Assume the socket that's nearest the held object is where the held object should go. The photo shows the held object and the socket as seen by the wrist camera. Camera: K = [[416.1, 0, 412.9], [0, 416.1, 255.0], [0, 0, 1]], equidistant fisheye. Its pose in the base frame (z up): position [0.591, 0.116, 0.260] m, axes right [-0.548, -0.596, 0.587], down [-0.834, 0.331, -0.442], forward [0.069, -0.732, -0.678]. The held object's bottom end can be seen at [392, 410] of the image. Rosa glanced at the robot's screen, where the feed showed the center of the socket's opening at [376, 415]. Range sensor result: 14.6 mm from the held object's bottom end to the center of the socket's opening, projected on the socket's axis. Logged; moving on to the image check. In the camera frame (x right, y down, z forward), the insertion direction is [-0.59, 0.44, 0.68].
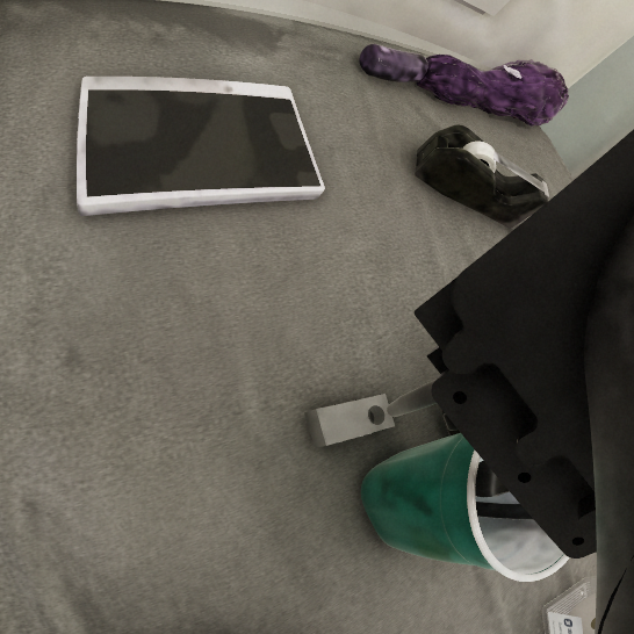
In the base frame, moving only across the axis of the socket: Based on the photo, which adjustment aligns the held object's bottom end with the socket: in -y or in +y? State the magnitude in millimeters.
3.1 mm +y
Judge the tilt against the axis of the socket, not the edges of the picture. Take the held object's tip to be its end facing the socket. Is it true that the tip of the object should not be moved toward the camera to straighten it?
No
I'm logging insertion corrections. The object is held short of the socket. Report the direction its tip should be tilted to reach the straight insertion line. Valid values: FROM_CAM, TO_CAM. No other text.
TO_CAM
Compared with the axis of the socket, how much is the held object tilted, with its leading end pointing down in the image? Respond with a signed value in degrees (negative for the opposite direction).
4
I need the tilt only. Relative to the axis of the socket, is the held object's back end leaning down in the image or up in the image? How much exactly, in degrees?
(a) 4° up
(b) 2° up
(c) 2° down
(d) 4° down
a
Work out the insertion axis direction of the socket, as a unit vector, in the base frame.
[0.00, 0.00, -1.00]
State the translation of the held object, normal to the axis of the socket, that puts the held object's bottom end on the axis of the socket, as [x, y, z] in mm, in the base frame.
[1.1, 3.1, 0.0]
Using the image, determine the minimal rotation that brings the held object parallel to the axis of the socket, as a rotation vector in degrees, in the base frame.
[5, -6, 0]
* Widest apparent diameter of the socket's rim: 20 px
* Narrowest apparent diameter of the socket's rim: 16 px
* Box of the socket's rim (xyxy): [368, 405, 384, 424]
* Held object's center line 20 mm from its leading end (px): [406, 404]
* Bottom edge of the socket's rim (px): [379, 424]
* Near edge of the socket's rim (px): [368, 417]
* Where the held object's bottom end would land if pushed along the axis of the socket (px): [380, 413]
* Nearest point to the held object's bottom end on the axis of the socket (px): [388, 411]
